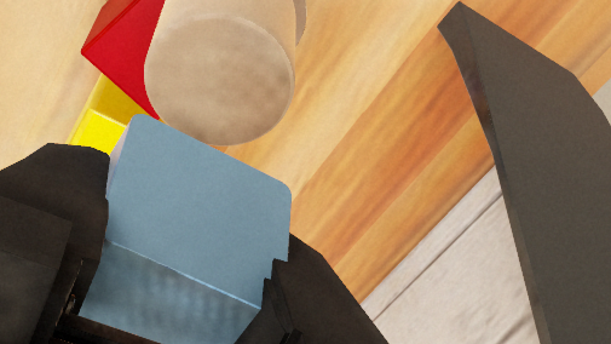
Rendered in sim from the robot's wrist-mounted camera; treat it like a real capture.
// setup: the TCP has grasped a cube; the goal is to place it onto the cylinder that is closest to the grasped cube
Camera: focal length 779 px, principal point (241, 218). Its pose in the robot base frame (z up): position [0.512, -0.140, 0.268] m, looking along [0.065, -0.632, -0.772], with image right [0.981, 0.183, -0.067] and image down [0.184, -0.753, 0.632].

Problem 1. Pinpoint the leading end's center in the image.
(178, 200)
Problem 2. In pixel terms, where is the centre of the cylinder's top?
(218, 86)
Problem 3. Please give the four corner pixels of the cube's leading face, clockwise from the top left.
(135, 108), (291, 185), (213, 276), (72, 214)
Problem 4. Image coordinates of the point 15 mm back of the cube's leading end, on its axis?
(164, 262)
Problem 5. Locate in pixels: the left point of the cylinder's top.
(143, 70)
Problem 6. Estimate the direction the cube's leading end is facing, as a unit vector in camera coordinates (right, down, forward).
[0.09, -0.70, 0.71]
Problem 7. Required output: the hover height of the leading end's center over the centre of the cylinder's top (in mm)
19.0 mm
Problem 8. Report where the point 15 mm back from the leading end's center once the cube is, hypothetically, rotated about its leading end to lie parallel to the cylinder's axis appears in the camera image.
(166, 256)
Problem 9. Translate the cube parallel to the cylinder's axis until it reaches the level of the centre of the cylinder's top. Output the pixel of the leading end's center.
(190, 141)
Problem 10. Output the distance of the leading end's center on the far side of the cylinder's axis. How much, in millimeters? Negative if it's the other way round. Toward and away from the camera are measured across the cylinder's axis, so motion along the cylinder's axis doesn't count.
13.6
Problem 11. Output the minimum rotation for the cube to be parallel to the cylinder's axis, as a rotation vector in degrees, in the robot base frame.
[-6, 1, 0]
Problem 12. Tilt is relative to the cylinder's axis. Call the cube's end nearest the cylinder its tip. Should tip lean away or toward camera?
away
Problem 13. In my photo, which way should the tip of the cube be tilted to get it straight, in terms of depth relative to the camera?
Away from the camera
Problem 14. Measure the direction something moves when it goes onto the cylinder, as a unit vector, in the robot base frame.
[0.00, 0.00, -1.00]
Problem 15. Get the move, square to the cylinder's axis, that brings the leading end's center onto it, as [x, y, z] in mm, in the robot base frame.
[3.3, 13.5, 0.0]
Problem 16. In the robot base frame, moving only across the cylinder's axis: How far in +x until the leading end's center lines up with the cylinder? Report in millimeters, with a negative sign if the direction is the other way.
3.3
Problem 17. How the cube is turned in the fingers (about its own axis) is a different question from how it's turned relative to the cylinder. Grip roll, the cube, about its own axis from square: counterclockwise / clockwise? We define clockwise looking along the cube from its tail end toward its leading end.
Clockwise
